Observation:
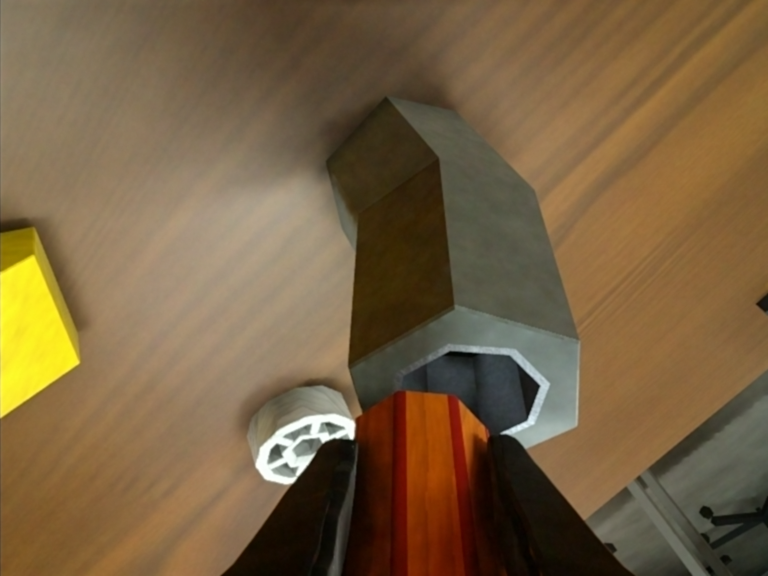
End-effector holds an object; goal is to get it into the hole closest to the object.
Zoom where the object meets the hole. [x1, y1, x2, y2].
[150, 156, 570, 576]
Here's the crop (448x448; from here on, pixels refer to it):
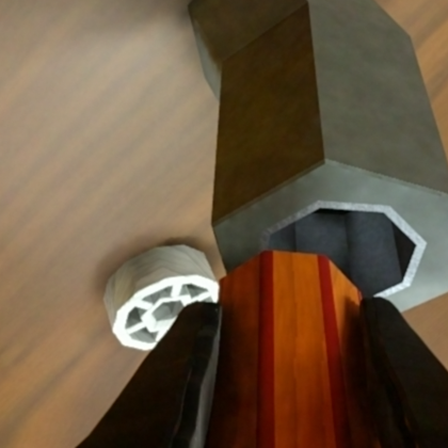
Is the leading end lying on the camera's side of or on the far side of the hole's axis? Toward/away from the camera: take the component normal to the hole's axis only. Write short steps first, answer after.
Leading end at [286, 307], hole at [338, 259]
Gap along the axis ≈ 7.4 mm
Pushed straight in, it lands at [284, 268]
Its miss has a component of 6.1 px away from the camera
Scale that way ≈ 4.07 px/mm
Offset = 6.1 / 4.07 = 1.5 mm
Final answer: far side
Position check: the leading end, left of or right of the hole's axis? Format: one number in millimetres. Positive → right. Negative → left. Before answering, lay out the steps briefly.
Leading end at [286, 307], hole at [338, 259]
Gap along the axis ≈ 7.4 mm
Pushed straight in, it lands at [284, 268]
Its miss has a component of 54.3 px left
Scale that way ≈ 6.37 px/mm
Offset = 54.3 / 6.37 = 8.5 mm
Final answer: -8.5
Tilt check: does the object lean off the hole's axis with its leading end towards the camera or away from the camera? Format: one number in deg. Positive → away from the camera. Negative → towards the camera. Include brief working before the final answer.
Leading end at [286, 307]
20 mm back along its center line: [289, 415]
If it were straight, that would be at [290, 436]
The difference has a component of 17.2 px towards the camera
At about 3.88 px/mm, that's 17.2 / 3.88 = 4.4 mm
Its rear end leans asin(4.4 / 20) = 13° that way, so its leading end points away from the camera
Final answer: 13
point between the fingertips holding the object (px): [287, 340]
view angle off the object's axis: 41°
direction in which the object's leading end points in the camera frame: [0.02, -0.47, 0.88]
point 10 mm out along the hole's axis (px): [344, 313]
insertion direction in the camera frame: [0.01, -0.65, 0.76]
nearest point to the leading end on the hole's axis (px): [342, 298]
